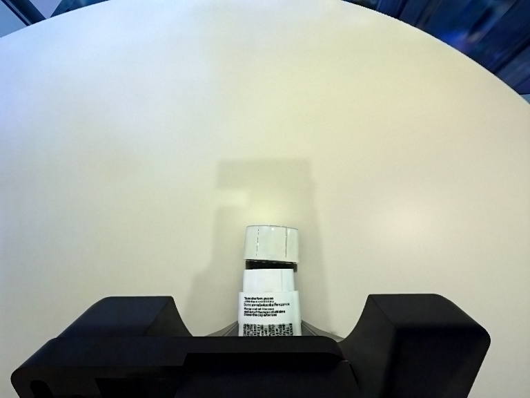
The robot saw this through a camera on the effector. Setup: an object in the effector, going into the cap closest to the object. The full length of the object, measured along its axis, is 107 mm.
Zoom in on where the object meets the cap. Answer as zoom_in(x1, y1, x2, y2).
zoom_in(190, 250, 310, 370)
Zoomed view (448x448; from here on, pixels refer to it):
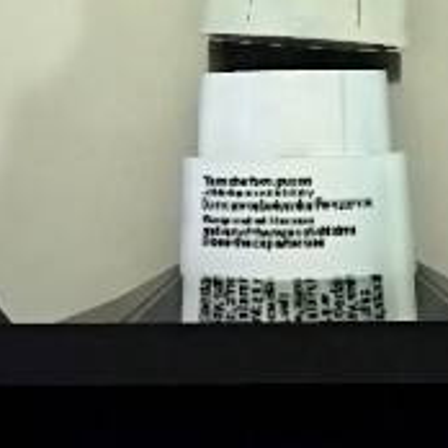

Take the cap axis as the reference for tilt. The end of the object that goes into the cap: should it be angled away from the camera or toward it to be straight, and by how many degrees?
Toward the camera, 2°

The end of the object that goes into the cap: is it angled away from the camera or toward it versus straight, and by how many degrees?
Away from the camera, 2°

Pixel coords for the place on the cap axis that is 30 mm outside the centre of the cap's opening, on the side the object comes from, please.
(294, 200)

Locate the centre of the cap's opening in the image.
(302, 42)

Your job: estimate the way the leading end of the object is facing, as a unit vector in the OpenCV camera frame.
[-0.02, -0.91, 0.42]

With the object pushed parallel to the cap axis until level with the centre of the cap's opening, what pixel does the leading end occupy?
(295, 42)

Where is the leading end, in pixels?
(293, 74)

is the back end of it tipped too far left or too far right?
right

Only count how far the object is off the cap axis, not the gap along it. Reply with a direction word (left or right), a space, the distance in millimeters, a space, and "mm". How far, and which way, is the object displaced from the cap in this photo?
left 1.6 mm
